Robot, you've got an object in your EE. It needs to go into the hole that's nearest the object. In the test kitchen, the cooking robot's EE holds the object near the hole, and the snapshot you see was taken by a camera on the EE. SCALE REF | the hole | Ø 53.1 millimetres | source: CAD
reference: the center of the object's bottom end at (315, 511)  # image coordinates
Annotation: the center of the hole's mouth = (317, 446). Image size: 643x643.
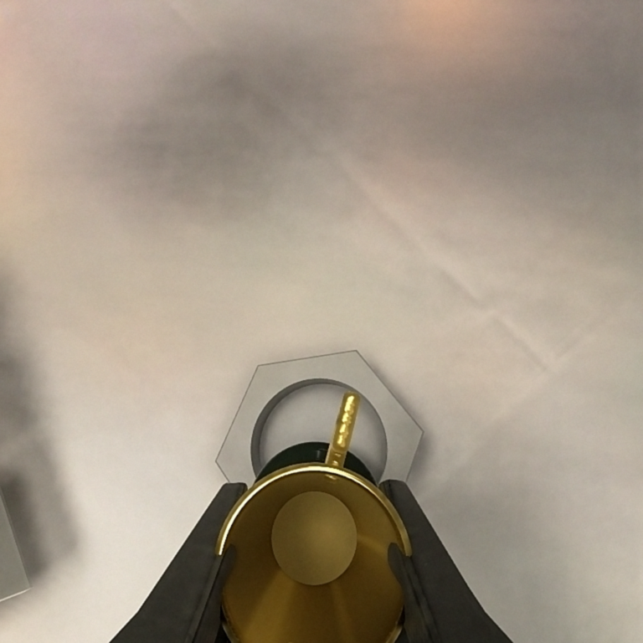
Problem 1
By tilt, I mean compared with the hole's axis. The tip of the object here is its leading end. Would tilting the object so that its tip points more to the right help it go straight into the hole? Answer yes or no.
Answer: yes
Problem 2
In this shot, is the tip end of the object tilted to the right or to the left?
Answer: It's tilted to the left.
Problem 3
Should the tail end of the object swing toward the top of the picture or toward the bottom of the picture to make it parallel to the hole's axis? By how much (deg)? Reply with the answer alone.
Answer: 1° down
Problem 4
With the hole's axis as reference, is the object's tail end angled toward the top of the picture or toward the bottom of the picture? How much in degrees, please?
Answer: 1° up
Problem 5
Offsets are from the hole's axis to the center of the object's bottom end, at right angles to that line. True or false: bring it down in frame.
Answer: False
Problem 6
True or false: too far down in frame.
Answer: True
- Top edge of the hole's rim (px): (318, 378)
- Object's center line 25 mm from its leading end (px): (314, 519)
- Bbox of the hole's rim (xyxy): [251, 378, 387, 520]
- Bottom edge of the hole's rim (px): (317, 521)
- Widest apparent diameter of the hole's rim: 143 px
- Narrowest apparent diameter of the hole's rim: 136 px
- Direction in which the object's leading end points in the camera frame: [-0.01, 0.30, 0.95]
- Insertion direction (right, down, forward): [0.11, 0.28, 0.95]
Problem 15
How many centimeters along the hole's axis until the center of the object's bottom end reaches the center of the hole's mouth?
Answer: Hard to tell from nearly end-on: probably 0.40 to 2.40 cm. A side view would settle it.
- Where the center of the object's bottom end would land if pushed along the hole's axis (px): (317, 509)
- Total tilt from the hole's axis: 7°
